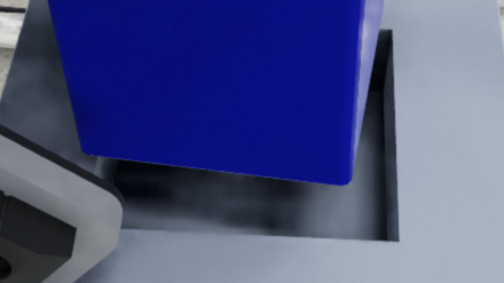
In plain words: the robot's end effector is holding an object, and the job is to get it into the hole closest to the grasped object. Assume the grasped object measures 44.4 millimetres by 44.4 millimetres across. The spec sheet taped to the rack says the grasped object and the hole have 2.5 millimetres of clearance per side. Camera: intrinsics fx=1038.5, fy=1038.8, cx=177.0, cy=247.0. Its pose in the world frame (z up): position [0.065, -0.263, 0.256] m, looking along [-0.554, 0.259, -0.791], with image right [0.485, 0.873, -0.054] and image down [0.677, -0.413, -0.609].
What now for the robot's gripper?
Twist the object 8° anticlockwise, as seen from its top. Shift the object 7.9 mm nearer to the camera. Then guide it straight in.
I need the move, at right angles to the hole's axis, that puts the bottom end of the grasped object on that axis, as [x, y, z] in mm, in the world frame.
[7.6, -2.7, 0.0]
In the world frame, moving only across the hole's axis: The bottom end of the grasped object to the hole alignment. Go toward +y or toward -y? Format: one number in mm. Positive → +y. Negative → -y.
-2.7
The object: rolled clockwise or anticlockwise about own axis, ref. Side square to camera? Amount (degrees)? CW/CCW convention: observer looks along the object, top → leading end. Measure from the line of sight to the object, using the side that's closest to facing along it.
13° clockwise
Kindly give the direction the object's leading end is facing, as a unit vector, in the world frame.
[0.02, 0.02, -1.00]
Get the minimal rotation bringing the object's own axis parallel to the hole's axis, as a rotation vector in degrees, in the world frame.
[-1, 1, 0]
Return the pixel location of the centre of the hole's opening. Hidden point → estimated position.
(248, 121)
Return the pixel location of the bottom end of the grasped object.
(238, 79)
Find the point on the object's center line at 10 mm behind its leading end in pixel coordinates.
(236, 34)
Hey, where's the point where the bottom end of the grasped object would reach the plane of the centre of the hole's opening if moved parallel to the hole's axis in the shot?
(238, 89)
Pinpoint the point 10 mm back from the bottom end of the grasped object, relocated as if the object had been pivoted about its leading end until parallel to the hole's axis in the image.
(238, 34)
